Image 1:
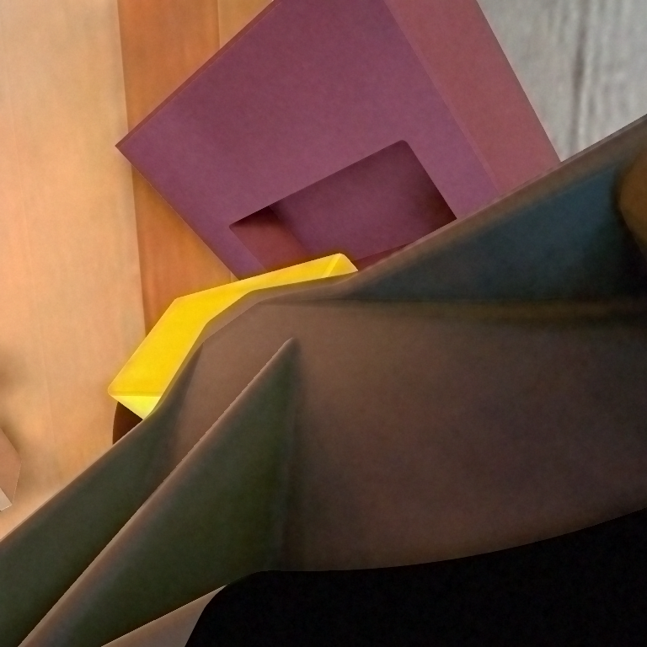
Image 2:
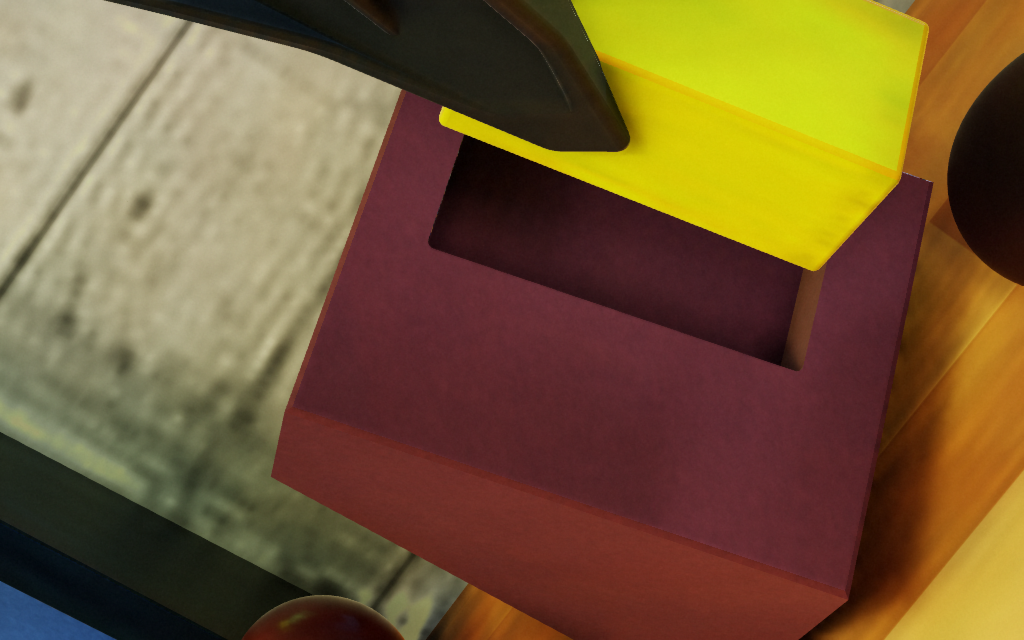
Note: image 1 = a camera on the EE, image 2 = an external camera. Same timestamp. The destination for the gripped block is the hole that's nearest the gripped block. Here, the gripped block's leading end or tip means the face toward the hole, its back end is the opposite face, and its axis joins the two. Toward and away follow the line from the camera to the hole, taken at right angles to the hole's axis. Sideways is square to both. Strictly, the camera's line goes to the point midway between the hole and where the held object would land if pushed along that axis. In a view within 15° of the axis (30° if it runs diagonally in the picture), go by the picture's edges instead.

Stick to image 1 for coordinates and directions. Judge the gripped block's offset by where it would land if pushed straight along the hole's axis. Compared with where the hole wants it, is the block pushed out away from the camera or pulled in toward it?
Pulled in
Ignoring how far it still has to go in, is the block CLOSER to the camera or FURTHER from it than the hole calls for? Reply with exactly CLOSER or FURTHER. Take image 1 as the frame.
CLOSER
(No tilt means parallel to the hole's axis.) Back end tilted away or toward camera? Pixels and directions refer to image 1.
away
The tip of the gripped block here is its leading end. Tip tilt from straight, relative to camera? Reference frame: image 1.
6° toward the camera.
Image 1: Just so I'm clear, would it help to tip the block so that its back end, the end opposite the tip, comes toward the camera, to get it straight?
Yes
